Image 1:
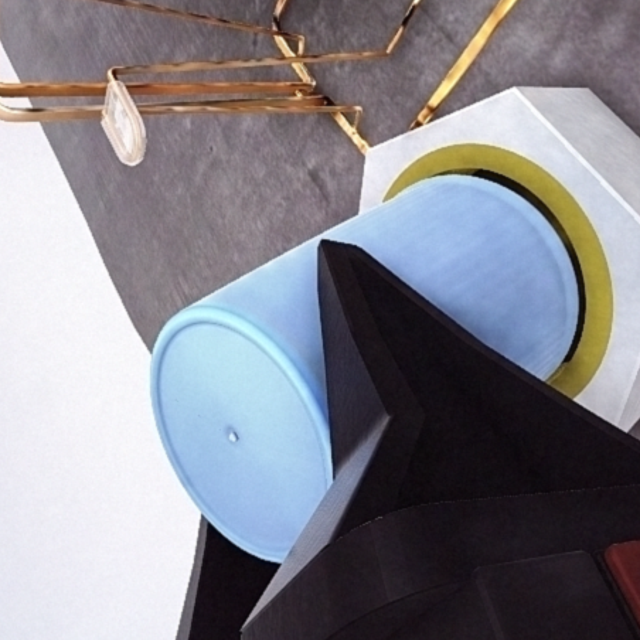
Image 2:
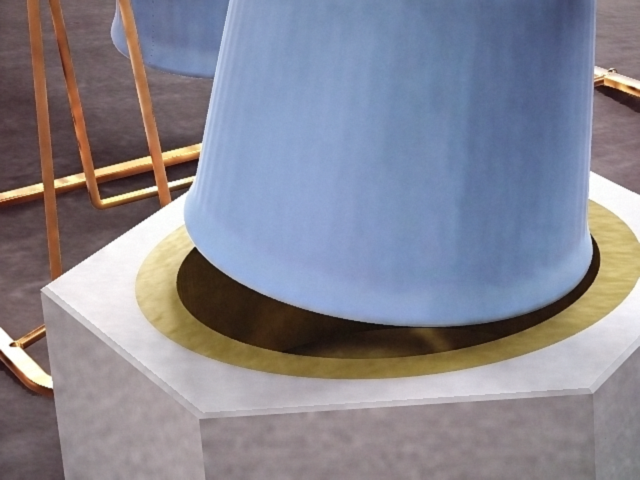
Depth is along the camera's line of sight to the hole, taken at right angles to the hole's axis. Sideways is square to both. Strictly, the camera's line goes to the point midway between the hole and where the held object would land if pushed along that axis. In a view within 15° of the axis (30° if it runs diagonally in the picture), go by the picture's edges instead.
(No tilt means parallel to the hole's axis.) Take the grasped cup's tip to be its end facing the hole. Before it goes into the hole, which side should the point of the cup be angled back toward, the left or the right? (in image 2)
It should be angled back toward the right.
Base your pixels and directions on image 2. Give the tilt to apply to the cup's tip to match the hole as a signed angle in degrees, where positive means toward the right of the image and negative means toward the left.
+10°
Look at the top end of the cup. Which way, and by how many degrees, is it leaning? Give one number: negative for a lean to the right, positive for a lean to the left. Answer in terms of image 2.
-10°
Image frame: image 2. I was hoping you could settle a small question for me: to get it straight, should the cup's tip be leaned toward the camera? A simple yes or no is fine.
Yes
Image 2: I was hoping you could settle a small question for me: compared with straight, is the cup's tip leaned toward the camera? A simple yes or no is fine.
No
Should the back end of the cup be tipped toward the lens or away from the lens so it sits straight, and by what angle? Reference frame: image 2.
Away from the lens, 3°
